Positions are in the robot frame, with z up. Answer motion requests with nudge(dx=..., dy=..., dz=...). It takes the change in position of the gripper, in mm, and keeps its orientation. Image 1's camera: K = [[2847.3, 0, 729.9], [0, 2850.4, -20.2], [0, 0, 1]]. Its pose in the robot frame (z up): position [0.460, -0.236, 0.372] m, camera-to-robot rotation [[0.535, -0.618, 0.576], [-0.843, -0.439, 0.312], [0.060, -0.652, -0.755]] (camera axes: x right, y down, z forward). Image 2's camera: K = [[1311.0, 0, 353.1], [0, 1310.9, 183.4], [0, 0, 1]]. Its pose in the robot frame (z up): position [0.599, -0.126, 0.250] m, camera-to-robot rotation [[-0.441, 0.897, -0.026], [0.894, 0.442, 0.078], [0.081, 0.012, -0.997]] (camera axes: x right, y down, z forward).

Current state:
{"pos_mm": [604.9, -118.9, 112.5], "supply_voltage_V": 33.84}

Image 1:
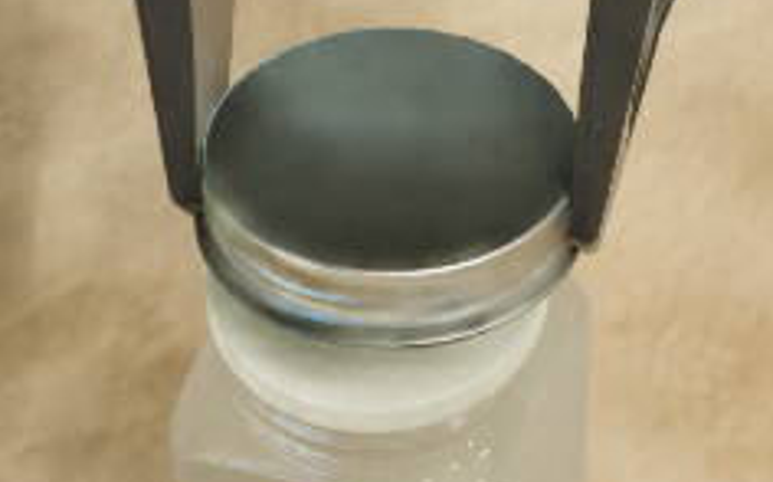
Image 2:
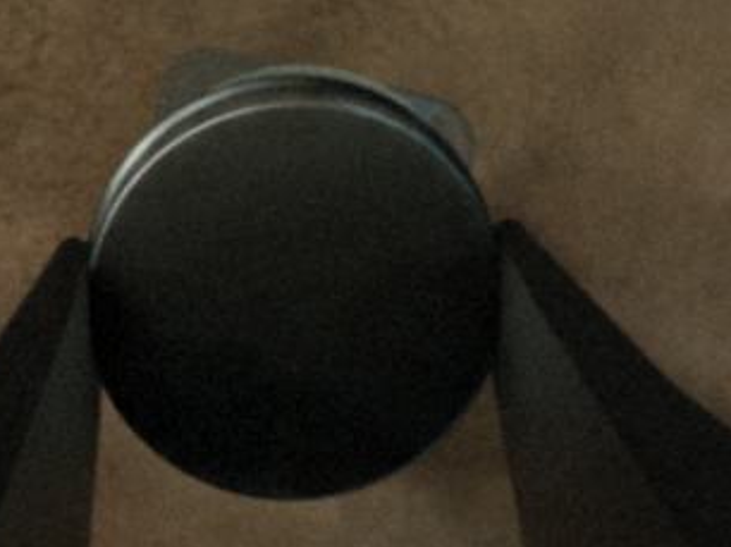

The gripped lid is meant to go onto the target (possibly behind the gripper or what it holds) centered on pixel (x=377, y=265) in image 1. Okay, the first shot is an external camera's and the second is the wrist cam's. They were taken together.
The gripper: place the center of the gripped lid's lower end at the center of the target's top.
nudge(dx=-4.0, dy=-0.8, dz=-4.7)
